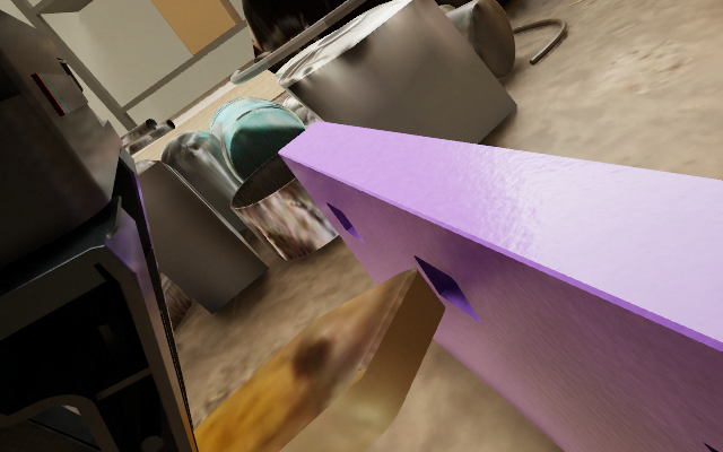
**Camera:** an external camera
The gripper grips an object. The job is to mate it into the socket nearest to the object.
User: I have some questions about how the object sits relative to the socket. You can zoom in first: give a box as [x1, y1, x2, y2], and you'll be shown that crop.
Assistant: [210, 102, 560, 452]
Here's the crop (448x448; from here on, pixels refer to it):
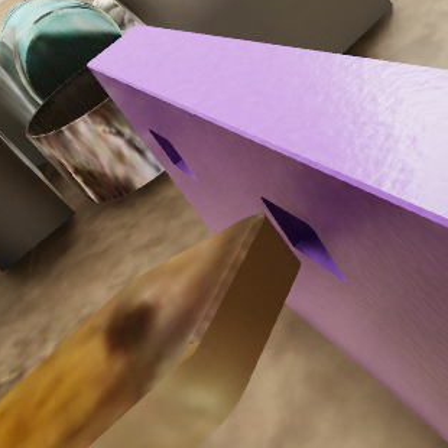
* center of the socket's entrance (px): (301, 237)
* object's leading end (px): (281, 235)
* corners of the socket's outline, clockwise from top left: (258, 194), (311, 226), (349, 285), (293, 247)
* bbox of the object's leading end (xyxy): [257, 207, 305, 263]
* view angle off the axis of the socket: 78°
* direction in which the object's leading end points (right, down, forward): [0.73, -0.66, 0.15]
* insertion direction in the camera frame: [0.76, -0.63, 0.16]
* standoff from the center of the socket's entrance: 3.4 mm
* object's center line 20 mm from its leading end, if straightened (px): (198, 309)
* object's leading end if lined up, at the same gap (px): (288, 249)
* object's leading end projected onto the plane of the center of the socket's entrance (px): (295, 223)
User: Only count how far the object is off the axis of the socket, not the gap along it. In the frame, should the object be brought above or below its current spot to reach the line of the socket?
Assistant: Below
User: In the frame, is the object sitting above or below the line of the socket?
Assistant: Above
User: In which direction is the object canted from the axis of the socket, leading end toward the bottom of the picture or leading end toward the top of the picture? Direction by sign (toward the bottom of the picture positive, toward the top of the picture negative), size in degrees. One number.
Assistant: -2
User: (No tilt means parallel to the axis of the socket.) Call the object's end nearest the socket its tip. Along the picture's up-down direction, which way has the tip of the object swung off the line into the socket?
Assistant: Upward
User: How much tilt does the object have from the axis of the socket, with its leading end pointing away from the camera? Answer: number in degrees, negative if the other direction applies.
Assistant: -1
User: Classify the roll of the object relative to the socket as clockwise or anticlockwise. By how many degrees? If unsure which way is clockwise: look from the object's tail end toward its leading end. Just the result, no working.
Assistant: 1° anticlockwise
